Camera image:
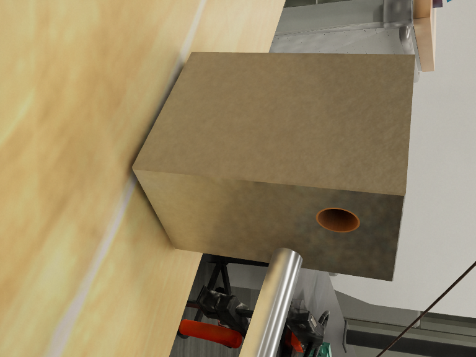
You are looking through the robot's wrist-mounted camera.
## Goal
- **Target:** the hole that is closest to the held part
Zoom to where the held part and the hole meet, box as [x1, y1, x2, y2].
[190, 177, 370, 357]
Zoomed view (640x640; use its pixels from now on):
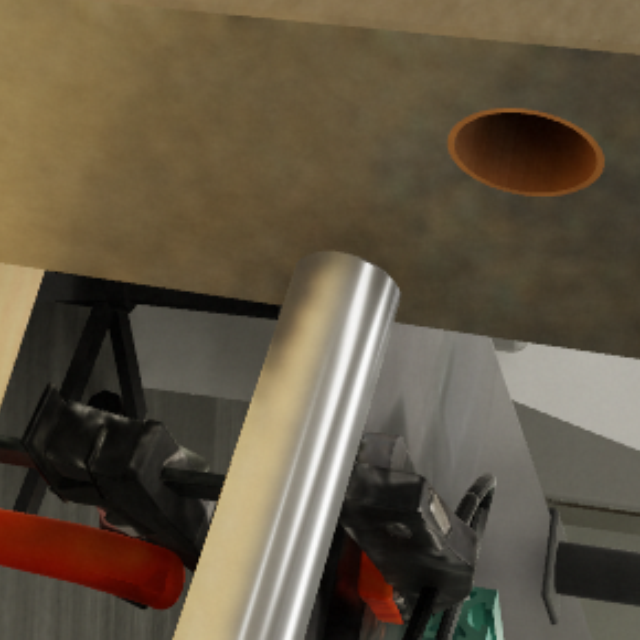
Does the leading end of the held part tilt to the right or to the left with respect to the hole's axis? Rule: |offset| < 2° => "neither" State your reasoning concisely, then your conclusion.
Leading end at (349, 276)
20 mm back along its center line: (271, 532)
If it were straight, that would be at (289, 535)
The difference has a component of 18.7 px to the left
At about 15.09 px/mm, that's 18.7 / 15.09 = 1.2 mm
Its tail end leans asin(1.2 / 20) = 3° that way, so its leading end points to the right
Answer: Right
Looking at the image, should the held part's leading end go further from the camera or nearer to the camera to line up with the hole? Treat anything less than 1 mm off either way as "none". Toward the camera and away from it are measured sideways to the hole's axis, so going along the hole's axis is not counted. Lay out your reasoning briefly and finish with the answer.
Leading end at (349, 276), hole at (524, 153)
Gap along the axis ≈ 8.8 mm
Pushed straight in, it lands at (372, 177)
Its miss has a component of 55.0 px further from the camera
Scale that way ≈ 7.32 px/mm
Offset = 55.0 / 7.32 = 7.5 mm
Answer: Nearer
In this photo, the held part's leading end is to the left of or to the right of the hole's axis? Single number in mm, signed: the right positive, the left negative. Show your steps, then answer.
Leading end at (349, 276), hole at (524, 153)
Gap along the axis ≈ 8.8 mm
Pushed straight in, it lands at (372, 177)
Its miss has a component of 144.7 px to the left
Scale that way ≈ 13.68 px/mm
Offset = 144.7 / 13.68 = 10.6 mm
Answer: -10.6
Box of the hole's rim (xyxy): [454, 112, 597, 192]
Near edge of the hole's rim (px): (535, 114)
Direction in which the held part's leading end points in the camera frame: [0.32, -0.76, 0.56]
